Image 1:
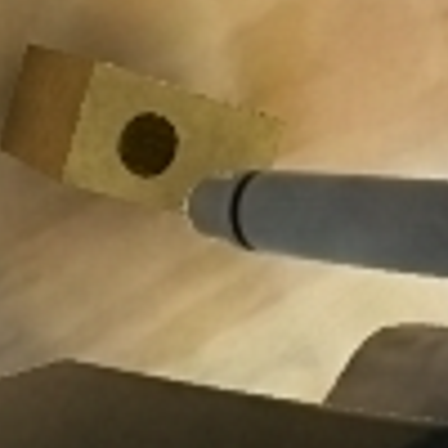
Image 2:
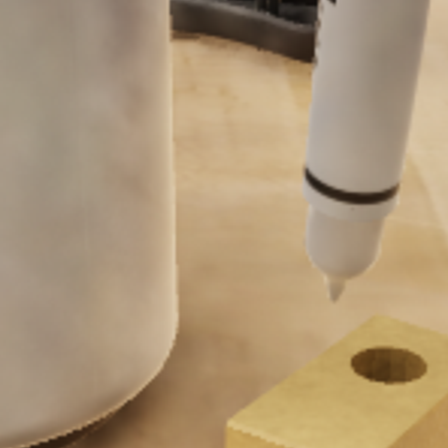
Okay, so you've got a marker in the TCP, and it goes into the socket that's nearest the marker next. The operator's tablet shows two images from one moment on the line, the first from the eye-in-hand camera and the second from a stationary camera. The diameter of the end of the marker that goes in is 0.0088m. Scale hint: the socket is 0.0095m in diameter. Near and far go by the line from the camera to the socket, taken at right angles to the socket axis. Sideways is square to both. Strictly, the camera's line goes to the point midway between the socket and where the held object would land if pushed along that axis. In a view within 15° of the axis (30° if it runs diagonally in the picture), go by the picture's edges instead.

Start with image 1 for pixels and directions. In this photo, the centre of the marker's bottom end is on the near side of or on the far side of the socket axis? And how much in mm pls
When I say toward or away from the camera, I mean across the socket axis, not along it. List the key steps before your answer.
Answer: Image 1: leading end at (179, 204), socket at (148, 145)
Image 2: leading end at (333, 300), socket at (389, 364)
Let g be the gap along the axis, d the offset away from image 1's camera, and s the offset downward in image 1
s ≈ 5.9 mm
In image 1 it looks 6.7 mm out along the axis: 0.45 g + 0.89 d - 0.04 s = 6.7
In image 2 it looks 7.1 mm out along the axis: 0.88 g - 0.4 d + 0.26 s = 7.1
Solving: g = 8.0 mm, d = 3.7 mm
=> Far side, 3.7 mm
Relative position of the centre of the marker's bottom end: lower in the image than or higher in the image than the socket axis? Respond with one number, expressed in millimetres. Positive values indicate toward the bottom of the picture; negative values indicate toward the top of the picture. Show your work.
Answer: Leading end at (179, 204), socket at (148, 145)
Gap along the axis ≈ 8.0 mm
Pushed straight in, it lands at (154, 192)
Its miss has a component of 41.4 px toward the bottom of the picture
Scale that way ≈ 7.0 px/mm
Offset = 41.4 / 7.0 = 5.9 mm
=> +5.9
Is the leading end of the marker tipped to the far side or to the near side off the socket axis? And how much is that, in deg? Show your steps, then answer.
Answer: Leading end at (179, 204)
30 mm back along its center line: (339, 217)
If it were straight, that would be at (300, 257)
The difference has a component of 26.5 px to the far side
At about 6.97 px/mm, that's 26.5 / 6.97 = 3.8 mm
Its rear end leans asin(3.8 / 30) = 7° that way, so its leading end points to the near side
=> Near side, 7°
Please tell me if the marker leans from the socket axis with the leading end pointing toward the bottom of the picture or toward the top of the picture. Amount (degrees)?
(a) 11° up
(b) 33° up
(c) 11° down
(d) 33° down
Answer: c
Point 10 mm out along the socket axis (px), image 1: (179, 157)
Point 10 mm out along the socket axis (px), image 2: (394, 289)
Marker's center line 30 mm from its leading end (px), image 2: (368, 66)
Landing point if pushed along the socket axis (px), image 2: (331, 359)
